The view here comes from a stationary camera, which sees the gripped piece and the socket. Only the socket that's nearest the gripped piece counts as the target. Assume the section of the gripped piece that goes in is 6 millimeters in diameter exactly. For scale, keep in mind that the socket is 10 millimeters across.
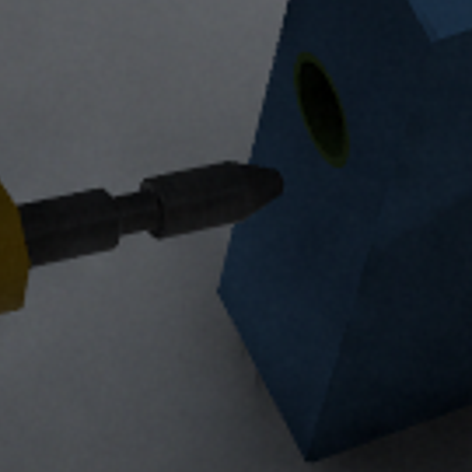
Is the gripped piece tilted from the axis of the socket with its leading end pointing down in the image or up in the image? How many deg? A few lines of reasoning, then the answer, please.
Leading end at (279,181)
20 mm back along its center line: (91,222)
If it were straight, that would be at (89,245)
The difference has a component of 21.8 px up in the image
At about 10.67 px/mm, that's 21.8 / 10.67 = 2.0 mm
Its rear end leans asin(2.0 / 20) = 6° that way, so its leading end points down in the image
So: down, 6°
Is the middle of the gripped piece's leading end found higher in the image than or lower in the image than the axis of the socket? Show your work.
Leading end at (279,181), socket at (321,109)
Gap along the axis ≈ 8.7 mm
Pushed straight in, it lands at (359,154)
Its miss has a component of 54.9 px down in the image
Scale that way ≈ 10.29 px/mm
Offset = 54.9 / 10.29 = 5.3 mm
So: lower
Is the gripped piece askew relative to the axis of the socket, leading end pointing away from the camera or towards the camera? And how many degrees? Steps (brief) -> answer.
If it were straight, the gripped piece would be seen about 71° from end-on
It's seen about 64° from end-on
Its rear end leans 71 - 64 = 7° towards the camera, so its leading end points away from the camera
So: away, 7°
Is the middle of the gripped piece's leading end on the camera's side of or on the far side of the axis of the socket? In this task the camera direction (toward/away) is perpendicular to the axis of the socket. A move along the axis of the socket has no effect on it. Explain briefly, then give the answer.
Leading end at (279,181), socket at (321,109)
Gap along the axis ≈ 8.7 mm
Pushed straight in, it lands at (359,154)
Its miss has a component of 22.4 px towards the camera
Scale that way ≈ 3.59 px/mm
Offset = 22.4 / 3.59 = 6.2 mm
So: camera's side
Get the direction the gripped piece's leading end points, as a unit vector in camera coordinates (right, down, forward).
[0.87, -0.19, 0.45]
